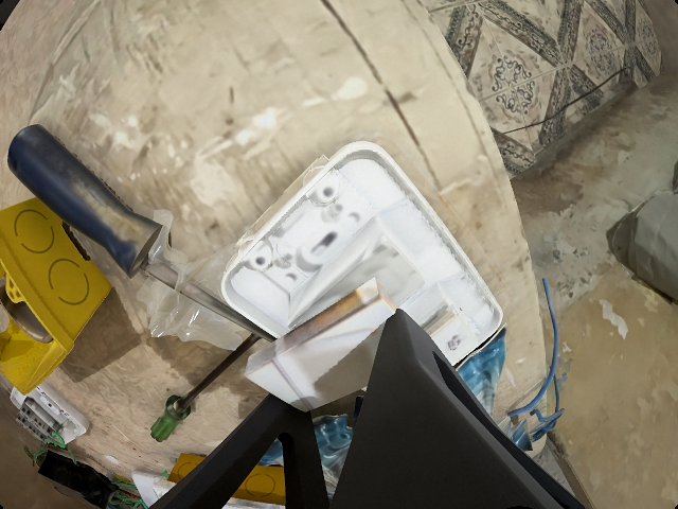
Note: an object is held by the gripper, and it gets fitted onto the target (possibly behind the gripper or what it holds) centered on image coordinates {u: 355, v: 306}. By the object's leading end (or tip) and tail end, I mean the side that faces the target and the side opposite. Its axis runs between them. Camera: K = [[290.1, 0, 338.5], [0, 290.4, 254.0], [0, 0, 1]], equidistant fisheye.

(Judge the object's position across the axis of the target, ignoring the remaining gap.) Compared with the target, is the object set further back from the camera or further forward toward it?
Further back

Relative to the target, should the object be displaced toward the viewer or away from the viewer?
Toward the viewer

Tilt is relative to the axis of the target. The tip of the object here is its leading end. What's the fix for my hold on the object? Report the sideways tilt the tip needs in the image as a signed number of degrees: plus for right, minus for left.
-6°

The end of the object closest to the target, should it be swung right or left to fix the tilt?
It should be swung left.

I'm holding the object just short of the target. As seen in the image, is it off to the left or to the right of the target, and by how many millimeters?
To the left, 9.1 mm

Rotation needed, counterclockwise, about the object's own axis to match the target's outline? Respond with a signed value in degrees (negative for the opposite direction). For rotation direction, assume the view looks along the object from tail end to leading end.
6

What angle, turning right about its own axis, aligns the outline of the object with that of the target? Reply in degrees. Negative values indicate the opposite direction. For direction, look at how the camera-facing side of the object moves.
-6

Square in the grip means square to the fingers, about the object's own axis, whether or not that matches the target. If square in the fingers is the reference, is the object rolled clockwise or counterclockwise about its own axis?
Clockwise

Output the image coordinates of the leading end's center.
(334, 351)

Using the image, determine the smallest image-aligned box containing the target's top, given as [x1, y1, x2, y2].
[284, 238, 427, 358]

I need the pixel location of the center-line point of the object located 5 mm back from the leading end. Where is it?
(334, 364)

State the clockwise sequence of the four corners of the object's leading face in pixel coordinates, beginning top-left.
(247, 356), (374, 277), (426, 341), (307, 400)

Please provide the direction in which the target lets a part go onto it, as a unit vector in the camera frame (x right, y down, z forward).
[-0.11, -0.43, 0.90]

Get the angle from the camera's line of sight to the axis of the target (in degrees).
37 deg

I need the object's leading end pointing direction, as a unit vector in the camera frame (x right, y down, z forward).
[-0.01, -0.44, 0.90]

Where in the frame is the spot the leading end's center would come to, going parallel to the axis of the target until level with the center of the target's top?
(329, 314)

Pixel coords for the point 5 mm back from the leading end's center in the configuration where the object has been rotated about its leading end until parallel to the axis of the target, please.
(336, 364)
